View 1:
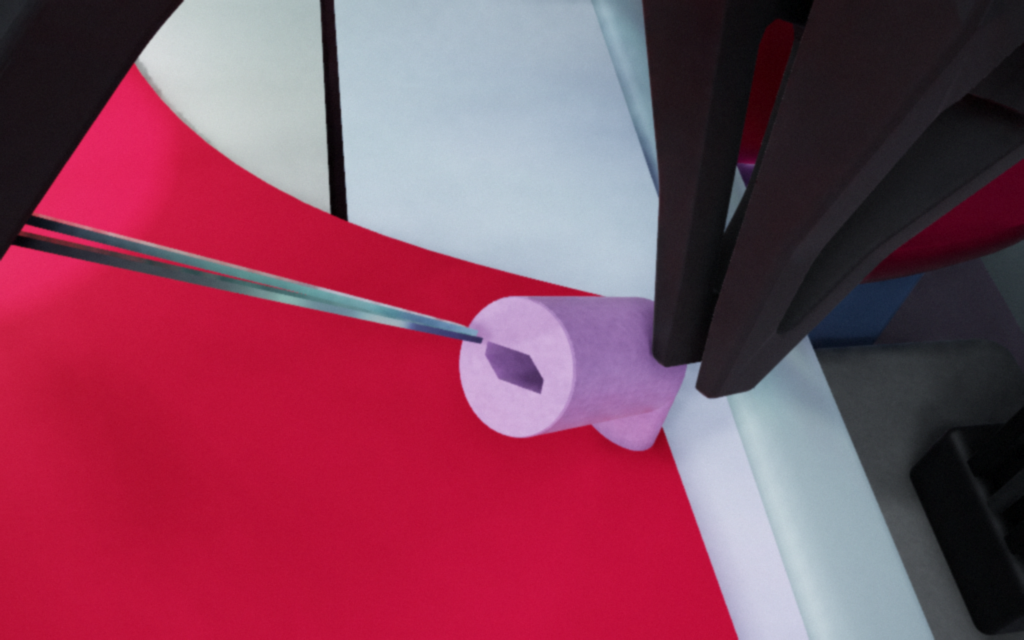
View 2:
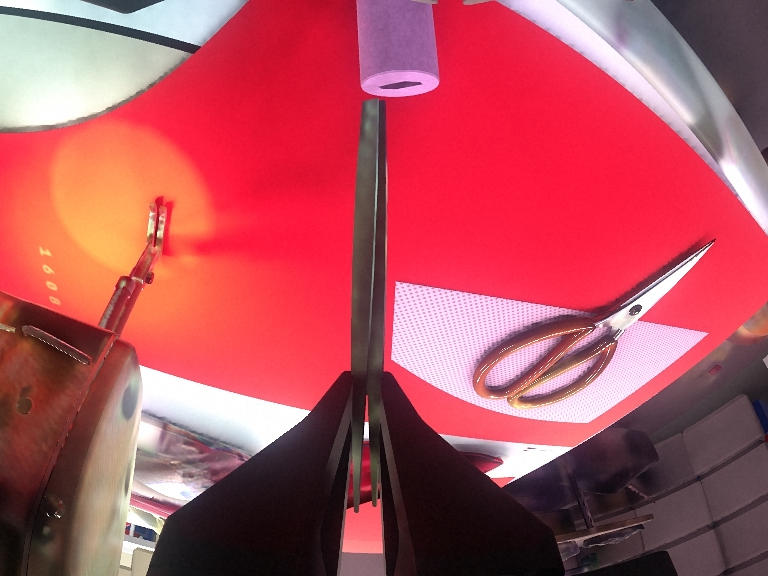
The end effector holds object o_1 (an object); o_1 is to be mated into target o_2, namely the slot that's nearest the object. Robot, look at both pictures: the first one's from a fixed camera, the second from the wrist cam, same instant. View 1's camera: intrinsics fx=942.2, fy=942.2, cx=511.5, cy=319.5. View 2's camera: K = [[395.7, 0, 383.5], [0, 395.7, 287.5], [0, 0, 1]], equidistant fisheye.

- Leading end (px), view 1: [468, 333]
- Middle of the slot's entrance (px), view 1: [513, 367]
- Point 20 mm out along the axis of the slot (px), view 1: [433, 375]
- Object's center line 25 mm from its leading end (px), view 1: [365, 308]
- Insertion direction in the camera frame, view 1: [0.58, -0.02, 0.81]
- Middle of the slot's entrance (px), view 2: [400, 85]
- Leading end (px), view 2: [373, 100]
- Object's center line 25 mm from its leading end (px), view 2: [371, 181]
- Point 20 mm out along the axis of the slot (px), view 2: [404, 150]
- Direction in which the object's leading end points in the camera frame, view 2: [0.02, -1.00, -0.02]
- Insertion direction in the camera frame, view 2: [-0.06, -0.98, -0.17]
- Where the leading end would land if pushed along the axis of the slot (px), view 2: [373, 86]
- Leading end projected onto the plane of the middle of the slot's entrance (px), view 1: [485, 332]

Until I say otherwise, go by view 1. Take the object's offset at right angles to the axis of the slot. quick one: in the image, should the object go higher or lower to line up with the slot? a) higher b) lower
b

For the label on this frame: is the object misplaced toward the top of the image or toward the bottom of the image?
Top

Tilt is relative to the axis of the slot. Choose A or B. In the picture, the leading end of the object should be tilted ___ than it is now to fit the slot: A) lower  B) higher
B

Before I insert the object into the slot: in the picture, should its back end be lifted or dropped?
Dropped

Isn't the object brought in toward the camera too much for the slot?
No

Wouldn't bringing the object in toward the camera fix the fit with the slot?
Yes

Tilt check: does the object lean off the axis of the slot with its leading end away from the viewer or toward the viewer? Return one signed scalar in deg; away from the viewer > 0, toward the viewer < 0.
3.0
